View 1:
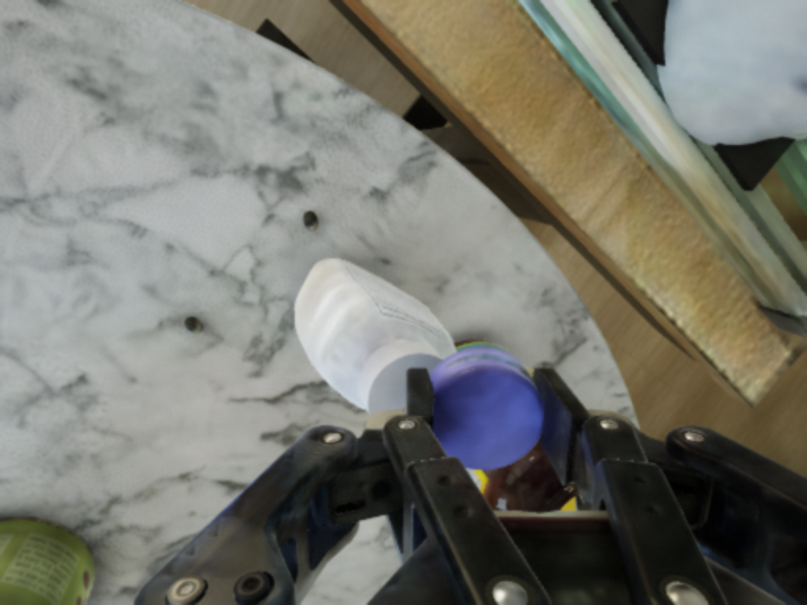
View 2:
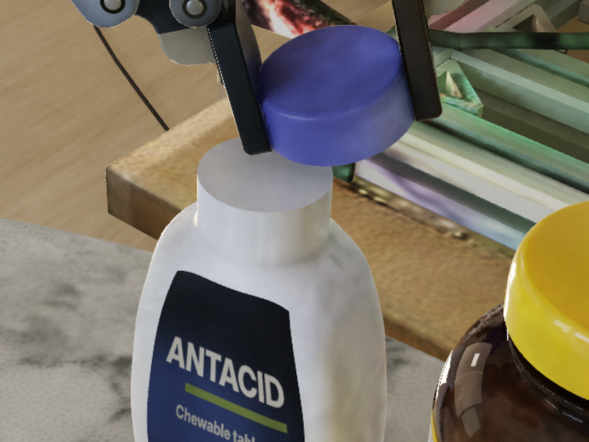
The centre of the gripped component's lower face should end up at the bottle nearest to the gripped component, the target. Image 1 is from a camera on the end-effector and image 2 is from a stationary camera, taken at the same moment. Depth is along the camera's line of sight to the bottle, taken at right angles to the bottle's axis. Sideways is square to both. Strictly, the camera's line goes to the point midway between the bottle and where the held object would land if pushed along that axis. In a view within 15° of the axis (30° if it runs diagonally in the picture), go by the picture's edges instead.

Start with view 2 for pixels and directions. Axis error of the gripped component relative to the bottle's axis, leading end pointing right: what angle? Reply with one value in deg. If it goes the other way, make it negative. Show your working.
Leading end at (340, 116)
10 mm back along its center line: (332, 85)
If it were straight, that would be at (343, 82)
The difference has a component of 10.2 px left
At about 4.01 px/mm, that's 10.2 / 4.01 = 2.5 mm
Its rear end leans asin(2.5 / 10) = 14° that way, so its leading end points right
Final answer: 14

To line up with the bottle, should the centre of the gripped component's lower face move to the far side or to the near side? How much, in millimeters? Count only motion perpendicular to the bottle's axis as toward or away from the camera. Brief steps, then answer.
View 2: leading end at (340, 116), bottle at (265, 171)
View 1: leading end at (478, 397), bottle at (414, 398)
Let g be the gap along the axis, d the offset away from view 2's camera, and s the offset to the right in view 2
s ≈ 18.6 mm
In view 2 it looks 14.6 mm out along the axis: 0.83 g + 0.55 d - 0.02 s = 14.6
In view 1 it looks 12.0 mm out along the axis: 0.54 g - 0.71 d + 0.45 s = 12.0
Solving: g = 14.2 mm, d = 5.7 mm
Final answer: Near side, 5.7 mm

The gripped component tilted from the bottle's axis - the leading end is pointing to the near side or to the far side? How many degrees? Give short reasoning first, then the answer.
If it were straight, the gripped component would be seen about 59° from end-on
It's seen about 53° from end-on
Its rear end leans 59 - 53 = 6° to the near side, so its leading end points to the far side
Final answer: Far side, 6°

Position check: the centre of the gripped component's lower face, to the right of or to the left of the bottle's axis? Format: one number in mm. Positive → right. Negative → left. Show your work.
Leading end at (340, 116), bottle at (265, 171)
Gap along the axis ≈ 14.3 mm
Pushed straight on, it lands at (337, 163)
Its miss has a component of 72.0 px right
Scale that way ≈ 3.88 px/mm
Offset = 72.0 / 3.88 = 18.6 mm
Final answer: 18.6
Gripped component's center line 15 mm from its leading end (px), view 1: (485, 424)
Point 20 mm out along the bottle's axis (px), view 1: (432, 426)
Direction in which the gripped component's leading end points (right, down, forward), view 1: [-0.01, -0.38, 0.93]
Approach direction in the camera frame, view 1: [-0.27, -0.28, 0.92]
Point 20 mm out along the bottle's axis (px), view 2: (267, 104)
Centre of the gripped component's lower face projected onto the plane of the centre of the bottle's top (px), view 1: (462, 380)
